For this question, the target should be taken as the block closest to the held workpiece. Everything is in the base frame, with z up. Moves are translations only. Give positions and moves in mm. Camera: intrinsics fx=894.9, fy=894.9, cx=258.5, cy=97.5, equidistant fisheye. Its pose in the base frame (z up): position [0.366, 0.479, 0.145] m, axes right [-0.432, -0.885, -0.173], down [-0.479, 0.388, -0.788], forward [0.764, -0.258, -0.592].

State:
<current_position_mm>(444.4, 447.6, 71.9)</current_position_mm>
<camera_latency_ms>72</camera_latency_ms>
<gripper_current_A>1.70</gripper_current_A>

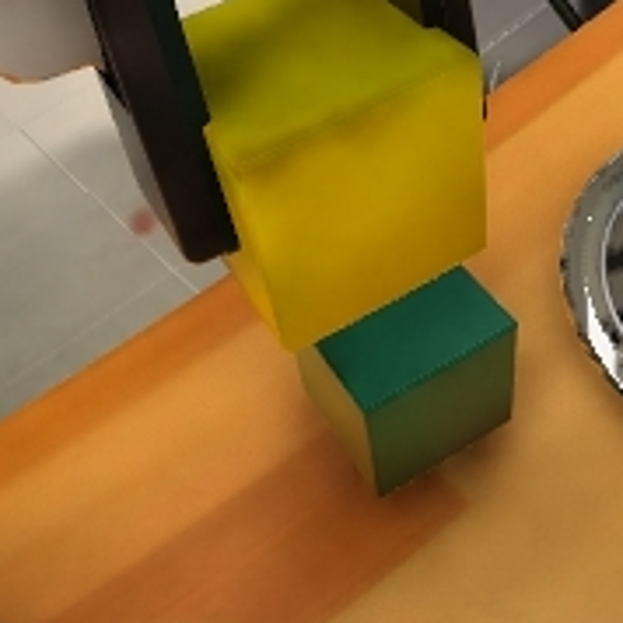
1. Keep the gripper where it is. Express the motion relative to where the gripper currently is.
(0.0, 0.0, 0.0)
